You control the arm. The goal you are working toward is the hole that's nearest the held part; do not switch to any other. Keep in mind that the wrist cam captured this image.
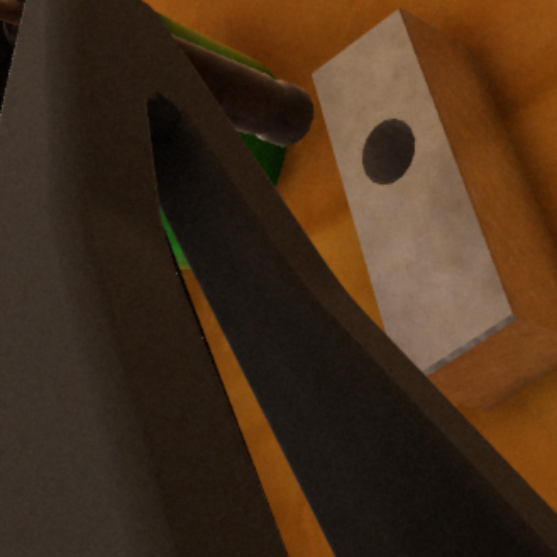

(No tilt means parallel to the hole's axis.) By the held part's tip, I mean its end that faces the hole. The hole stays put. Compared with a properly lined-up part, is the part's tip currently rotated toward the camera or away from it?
The tip is rotated 12° away from the camera.
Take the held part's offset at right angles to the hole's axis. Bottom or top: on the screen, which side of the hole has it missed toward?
bottom
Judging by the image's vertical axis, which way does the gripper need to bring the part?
Up
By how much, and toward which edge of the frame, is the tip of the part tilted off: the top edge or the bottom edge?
2° toward the top edge
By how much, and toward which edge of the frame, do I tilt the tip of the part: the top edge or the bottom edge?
2° toward the bottom edge
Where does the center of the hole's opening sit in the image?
(388, 151)
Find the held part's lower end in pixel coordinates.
(290, 116)
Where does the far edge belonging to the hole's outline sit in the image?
(365, 141)
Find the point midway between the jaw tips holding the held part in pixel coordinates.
(60, 9)
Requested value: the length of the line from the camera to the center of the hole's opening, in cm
15.9 cm
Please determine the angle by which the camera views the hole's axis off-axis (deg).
41°
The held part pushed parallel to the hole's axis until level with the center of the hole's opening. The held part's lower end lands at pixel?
(384, 159)
